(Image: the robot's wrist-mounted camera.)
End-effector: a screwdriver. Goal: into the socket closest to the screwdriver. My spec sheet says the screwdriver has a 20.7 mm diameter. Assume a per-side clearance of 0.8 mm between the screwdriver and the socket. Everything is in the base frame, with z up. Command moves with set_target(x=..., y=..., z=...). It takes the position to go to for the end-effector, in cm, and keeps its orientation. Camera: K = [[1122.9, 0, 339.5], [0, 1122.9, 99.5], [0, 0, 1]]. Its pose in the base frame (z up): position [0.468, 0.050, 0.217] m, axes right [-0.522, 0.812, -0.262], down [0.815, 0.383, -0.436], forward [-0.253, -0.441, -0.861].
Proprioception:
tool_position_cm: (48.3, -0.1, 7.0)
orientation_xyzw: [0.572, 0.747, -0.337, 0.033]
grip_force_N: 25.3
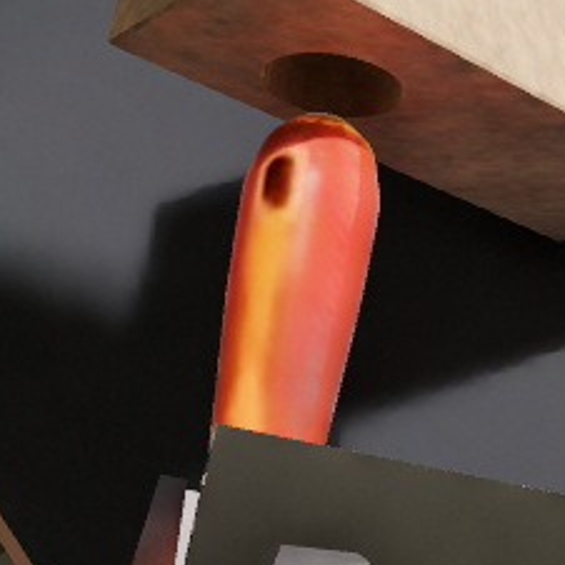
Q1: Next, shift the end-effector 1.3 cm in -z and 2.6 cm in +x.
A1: set_target(x=50.9, y=-0.1, z=5.7)

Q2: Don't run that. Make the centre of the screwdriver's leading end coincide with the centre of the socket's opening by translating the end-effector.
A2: set_target(x=47.8, y=-0.1, z=7.4)

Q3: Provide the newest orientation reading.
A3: [0.572, 0.747, -0.337, 0.033]
